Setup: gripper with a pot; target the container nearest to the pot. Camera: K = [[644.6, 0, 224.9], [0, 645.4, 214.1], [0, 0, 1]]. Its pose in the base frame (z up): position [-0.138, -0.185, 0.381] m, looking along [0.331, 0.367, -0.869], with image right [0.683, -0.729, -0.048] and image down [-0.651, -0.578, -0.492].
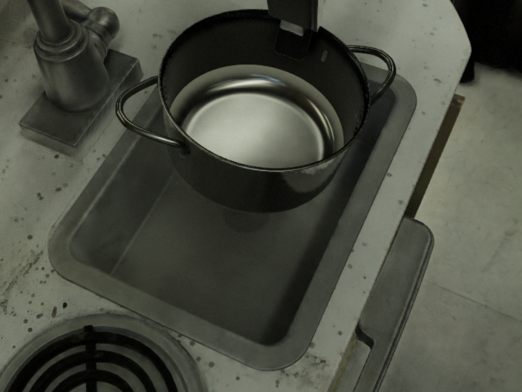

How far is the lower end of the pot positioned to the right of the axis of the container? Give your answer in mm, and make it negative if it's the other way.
+8.2
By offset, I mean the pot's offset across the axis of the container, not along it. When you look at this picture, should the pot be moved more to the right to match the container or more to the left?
left
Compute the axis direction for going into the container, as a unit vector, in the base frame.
[0.00, 0.00, -1.00]
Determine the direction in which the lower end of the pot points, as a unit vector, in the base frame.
[-0.12, 0.07, -0.99]
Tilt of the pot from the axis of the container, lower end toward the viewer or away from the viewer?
toward
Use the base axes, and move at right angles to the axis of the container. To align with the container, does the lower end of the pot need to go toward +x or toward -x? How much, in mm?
5.8 mm -x
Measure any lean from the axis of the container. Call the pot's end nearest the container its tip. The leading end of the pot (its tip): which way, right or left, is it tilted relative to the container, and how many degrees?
Left, 8°
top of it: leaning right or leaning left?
right
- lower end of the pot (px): (253, 145)
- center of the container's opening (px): (241, 165)
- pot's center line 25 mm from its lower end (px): (257, 121)
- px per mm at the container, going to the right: 1.4
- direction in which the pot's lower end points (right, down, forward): [-0.09, 0.53, 0.85]
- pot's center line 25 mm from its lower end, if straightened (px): (252, 122)
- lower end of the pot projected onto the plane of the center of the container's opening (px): (253, 165)
